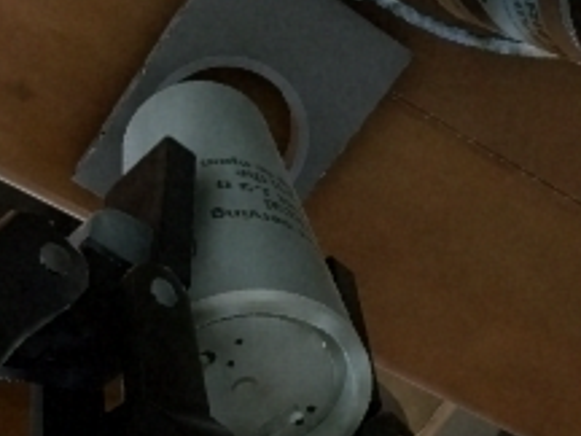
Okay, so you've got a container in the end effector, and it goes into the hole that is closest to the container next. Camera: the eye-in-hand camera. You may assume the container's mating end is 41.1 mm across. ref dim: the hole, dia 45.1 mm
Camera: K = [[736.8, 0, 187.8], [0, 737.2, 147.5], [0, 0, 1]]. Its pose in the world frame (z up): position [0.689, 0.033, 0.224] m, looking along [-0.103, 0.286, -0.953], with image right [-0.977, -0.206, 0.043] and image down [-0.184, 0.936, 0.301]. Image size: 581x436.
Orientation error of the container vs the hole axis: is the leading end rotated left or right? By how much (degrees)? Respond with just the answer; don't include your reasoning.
0°
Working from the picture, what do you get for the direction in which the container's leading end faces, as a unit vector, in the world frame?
[0.07, -0.14, -0.99]
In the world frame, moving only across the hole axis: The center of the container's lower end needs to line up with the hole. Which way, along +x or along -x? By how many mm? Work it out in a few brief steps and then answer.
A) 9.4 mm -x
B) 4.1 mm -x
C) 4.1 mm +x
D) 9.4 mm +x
Move right ≈ 8.3 mm, along [-0.90, -0.43, 0.00]
Move farther from the camera ≈ 4.6 mm, along [-0.43, 0.90, 0.00]
x: 8.3 × -0.9 + 4.6 × -0.43 = -9.4 mm
Final answer: A
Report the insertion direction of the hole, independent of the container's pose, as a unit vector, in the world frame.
[0.00, 0.00, -1.00]
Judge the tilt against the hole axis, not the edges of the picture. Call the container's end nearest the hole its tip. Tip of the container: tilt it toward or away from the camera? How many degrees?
Away, 9°
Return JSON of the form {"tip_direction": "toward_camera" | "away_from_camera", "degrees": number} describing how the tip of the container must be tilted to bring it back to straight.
{"tip_direction": "away_from_camera", "degrees": 9}
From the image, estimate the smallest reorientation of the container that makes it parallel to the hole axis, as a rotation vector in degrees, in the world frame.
[8, 4, 0]
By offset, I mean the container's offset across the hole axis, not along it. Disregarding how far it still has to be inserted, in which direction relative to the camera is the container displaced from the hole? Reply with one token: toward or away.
toward
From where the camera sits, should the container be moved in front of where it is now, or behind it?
behind
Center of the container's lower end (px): (196, 147)
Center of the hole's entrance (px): (224, 139)
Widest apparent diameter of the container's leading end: 146 px
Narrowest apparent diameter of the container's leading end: 130 px
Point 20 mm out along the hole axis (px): (230, 161)
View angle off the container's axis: 27°
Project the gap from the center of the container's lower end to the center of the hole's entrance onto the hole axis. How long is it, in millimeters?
Hard to tell at this size: probably 0 to 22 mm. A closer look would help.
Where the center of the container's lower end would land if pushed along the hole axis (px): (193, 132)
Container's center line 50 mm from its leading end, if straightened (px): (209, 217)
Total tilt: 9°
